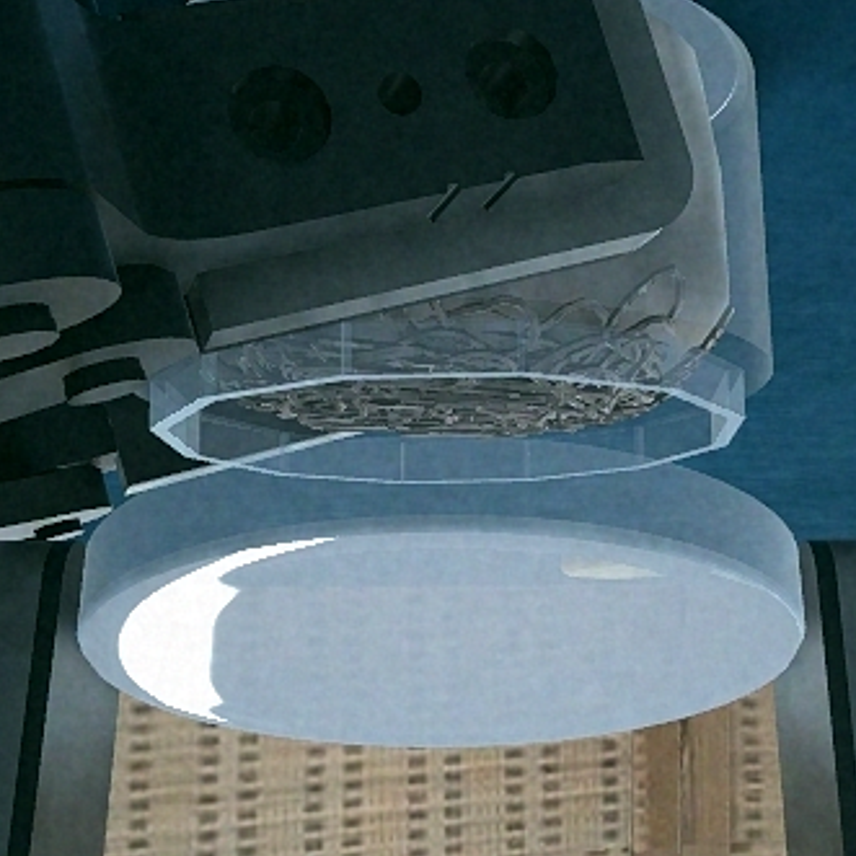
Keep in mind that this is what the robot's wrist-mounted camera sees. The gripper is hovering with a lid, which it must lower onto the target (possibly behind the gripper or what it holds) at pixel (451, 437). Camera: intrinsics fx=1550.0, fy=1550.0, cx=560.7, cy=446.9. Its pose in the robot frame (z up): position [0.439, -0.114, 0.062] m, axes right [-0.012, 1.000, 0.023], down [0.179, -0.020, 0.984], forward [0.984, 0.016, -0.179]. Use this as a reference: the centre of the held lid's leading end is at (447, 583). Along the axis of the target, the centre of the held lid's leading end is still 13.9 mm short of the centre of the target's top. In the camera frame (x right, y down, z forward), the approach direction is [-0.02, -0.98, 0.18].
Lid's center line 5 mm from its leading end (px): (447, 638)
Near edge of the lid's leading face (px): (446, 434)
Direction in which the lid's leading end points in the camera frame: [-0.03, -0.91, 0.42]
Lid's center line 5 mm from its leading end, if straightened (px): (448, 641)
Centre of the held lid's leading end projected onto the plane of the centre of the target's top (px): (446, 424)
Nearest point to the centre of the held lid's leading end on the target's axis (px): (453, 589)
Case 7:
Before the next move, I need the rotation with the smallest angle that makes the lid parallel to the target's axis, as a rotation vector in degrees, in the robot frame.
[0, 14, 0]
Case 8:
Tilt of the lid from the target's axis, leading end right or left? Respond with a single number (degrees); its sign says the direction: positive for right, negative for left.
0.7
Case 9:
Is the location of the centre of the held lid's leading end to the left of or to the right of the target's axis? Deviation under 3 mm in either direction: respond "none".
none
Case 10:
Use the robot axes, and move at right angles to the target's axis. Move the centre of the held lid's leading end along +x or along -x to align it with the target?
+x
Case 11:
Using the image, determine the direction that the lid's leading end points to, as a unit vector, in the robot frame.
[0.25, 0.00, -0.97]
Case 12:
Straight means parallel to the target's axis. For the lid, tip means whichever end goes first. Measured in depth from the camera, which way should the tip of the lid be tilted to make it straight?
Toward the camera
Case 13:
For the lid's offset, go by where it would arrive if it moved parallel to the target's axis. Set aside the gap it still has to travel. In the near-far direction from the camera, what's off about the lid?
It's too near the camera.
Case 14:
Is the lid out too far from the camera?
No
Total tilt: 14.4°
